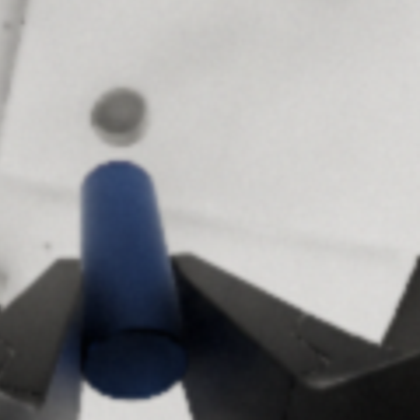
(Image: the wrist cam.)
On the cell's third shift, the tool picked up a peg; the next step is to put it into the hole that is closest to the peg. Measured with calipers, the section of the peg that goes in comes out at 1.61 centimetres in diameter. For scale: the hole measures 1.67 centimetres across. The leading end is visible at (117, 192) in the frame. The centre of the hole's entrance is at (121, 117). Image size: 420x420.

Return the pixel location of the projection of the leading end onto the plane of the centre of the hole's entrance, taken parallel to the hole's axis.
(105, 135)
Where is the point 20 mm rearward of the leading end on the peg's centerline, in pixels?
(123, 249)
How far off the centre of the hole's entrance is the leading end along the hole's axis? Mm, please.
Unclear from nearly end-on: roughly 34 to 53 mm. A side view would settle it.
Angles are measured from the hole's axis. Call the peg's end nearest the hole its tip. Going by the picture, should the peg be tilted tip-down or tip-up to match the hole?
tip-down
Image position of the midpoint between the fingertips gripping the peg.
(116, 284)
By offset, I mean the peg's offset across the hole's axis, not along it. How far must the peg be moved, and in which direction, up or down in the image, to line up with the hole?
5.2 mm up
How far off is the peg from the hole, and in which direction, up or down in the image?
5.2 mm down
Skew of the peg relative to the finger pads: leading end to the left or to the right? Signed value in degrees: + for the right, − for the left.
2
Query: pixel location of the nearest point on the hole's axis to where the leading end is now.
(139, 169)
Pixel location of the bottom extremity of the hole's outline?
(120, 147)
